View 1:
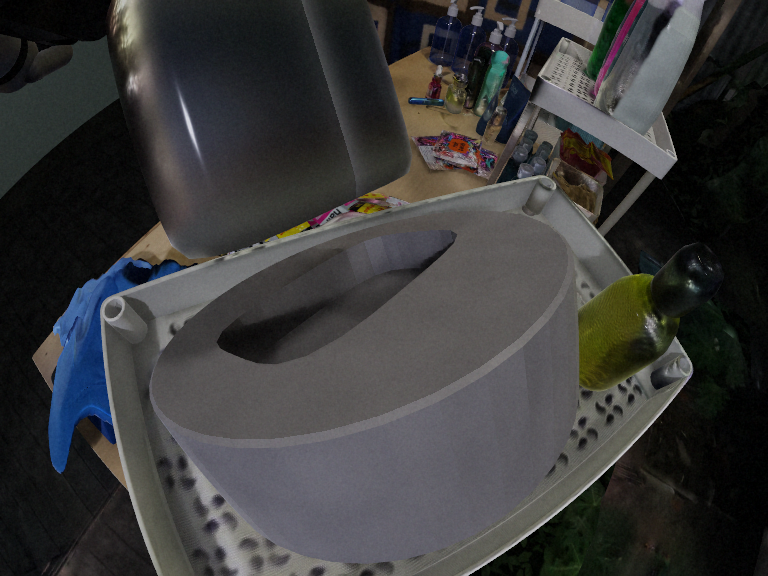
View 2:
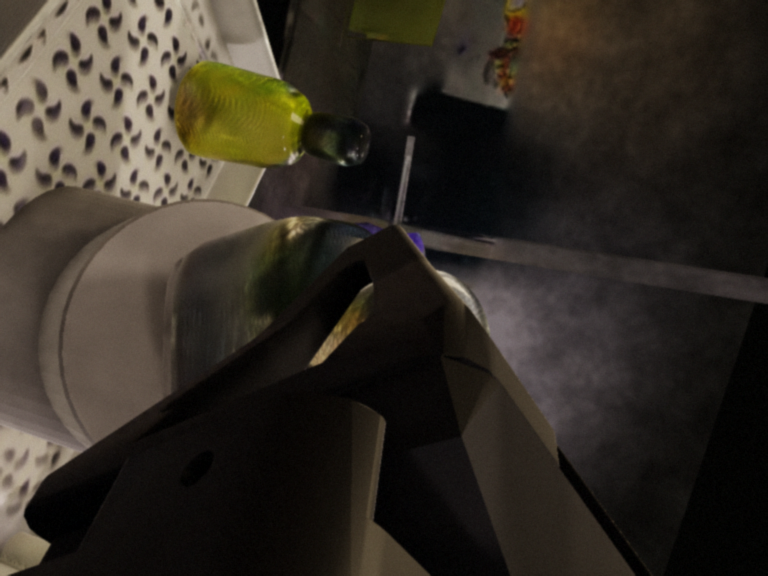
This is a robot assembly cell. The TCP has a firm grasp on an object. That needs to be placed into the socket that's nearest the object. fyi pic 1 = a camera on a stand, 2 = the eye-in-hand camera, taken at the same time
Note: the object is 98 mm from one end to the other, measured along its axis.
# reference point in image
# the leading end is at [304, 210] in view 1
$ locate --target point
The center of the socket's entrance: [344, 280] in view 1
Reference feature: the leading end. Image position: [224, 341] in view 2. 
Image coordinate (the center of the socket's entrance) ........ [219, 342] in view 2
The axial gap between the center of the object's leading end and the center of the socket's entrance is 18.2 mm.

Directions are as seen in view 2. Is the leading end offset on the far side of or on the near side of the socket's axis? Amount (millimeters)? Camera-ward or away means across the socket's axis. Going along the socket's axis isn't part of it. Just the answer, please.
Near side, 6.2 mm
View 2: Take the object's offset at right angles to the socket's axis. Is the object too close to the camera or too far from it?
Too close
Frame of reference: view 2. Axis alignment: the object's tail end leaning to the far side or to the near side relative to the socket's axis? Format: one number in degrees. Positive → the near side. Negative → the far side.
-1
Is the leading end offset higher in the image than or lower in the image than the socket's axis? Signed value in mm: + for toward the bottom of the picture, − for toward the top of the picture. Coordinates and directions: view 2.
-0.5
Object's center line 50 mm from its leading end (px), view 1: [244, 22]
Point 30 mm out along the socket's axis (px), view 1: [301, 158]
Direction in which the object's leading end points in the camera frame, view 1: [0.28, 0.89, 0.37]
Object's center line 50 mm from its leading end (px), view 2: [307, 342]
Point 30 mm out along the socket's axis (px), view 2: [258, 343]
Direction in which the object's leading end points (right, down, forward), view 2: [-0.63, 0.06, 0.77]
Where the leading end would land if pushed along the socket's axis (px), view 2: [202, 340]
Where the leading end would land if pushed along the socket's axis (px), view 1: [329, 278]
